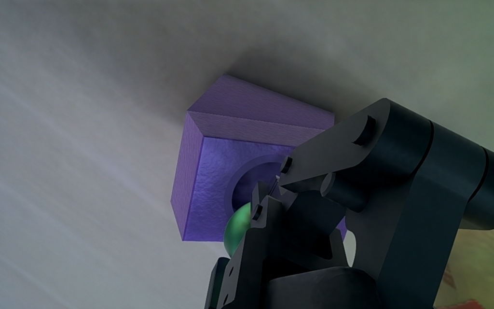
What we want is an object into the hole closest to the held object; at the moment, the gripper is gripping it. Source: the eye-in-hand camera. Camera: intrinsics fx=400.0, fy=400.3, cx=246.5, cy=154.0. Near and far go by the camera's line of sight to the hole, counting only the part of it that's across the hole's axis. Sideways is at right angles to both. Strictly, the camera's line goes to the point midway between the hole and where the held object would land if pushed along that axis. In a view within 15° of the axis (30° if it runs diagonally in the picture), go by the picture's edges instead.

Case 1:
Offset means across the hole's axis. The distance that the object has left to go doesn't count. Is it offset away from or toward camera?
Away
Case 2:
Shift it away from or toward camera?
Toward
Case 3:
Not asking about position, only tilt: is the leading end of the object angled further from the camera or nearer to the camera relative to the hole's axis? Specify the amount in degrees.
4 degrees nearer
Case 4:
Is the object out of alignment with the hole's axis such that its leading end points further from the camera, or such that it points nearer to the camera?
nearer
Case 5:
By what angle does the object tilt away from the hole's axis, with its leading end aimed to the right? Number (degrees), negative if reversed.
-3
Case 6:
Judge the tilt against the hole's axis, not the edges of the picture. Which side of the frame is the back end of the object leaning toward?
Right
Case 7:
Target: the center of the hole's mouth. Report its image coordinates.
x=267, y=196
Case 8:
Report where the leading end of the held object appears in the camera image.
x=256, y=230
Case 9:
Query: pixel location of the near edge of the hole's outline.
x=249, y=169
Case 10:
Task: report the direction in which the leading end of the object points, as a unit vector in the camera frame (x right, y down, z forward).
[-0.39, -0.37, 0.84]
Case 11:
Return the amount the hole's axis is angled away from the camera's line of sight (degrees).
35
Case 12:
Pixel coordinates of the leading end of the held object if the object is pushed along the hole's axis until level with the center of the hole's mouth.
x=246, y=213
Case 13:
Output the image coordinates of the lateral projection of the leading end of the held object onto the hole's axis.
x=279, y=211
